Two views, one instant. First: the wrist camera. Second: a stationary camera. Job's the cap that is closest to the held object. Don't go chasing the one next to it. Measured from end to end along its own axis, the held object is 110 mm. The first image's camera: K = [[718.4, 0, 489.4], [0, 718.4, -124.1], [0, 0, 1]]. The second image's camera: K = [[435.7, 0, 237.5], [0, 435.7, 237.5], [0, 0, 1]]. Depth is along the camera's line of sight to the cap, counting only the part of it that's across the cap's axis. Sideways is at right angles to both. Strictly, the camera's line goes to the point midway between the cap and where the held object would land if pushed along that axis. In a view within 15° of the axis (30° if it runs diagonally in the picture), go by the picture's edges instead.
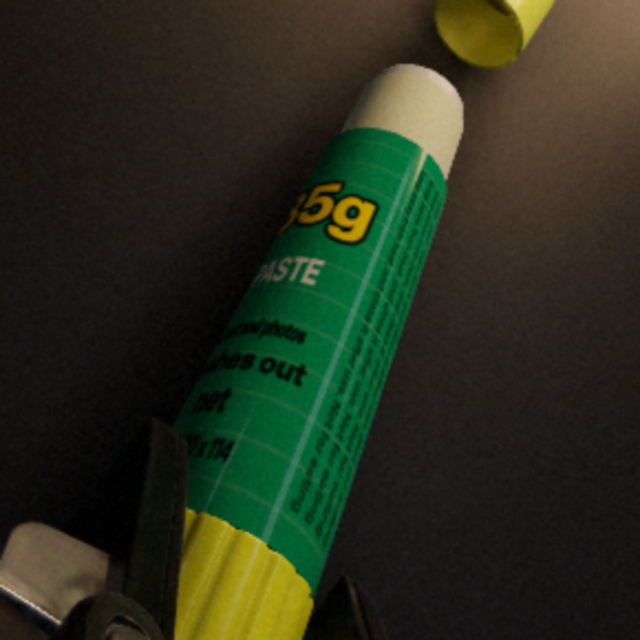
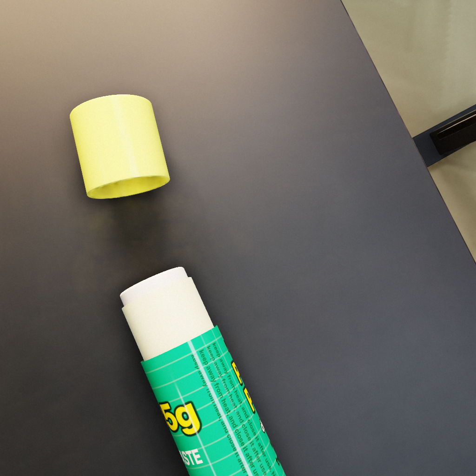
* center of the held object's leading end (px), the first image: (417, 101)
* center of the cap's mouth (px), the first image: (476, 26)
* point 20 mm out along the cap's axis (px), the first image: (444, 66)
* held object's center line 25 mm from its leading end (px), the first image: (383, 178)
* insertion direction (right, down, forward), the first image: [0.42, -0.37, 0.83]
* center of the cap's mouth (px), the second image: (129, 187)
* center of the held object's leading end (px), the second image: (151, 280)
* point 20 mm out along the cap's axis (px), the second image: (141, 240)
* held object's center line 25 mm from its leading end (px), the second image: (179, 344)
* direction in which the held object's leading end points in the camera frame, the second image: [-0.43, -0.90, 0.11]
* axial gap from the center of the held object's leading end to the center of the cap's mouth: 35 mm
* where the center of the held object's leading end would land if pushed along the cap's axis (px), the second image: (130, 187)
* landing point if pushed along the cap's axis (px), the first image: (476, 27)
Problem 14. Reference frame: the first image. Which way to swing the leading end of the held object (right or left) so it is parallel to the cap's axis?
right
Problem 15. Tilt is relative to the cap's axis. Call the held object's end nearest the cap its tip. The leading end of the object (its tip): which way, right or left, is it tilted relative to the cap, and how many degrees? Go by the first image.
Left, 12°
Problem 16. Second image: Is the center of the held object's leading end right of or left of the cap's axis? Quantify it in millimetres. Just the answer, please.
0 mm
